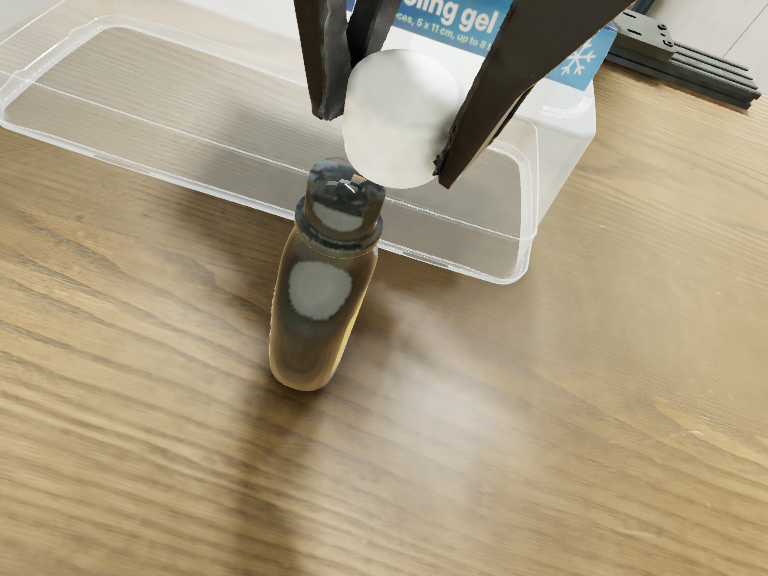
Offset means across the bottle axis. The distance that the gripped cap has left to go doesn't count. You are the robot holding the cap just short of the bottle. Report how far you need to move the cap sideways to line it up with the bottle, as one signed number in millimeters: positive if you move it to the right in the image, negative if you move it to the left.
-10.8 mm
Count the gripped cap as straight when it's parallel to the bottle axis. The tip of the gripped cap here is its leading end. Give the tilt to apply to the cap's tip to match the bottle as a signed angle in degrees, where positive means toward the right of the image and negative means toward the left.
-5.1°
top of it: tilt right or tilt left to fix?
right
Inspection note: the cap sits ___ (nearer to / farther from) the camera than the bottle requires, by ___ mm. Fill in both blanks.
Farther from, 1.9 mm
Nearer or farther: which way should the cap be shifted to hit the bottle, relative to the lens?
Nearer
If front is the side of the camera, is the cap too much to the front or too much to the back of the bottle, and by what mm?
Too much to the back, 1.9 mm.
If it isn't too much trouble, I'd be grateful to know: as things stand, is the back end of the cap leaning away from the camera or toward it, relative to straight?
Toward
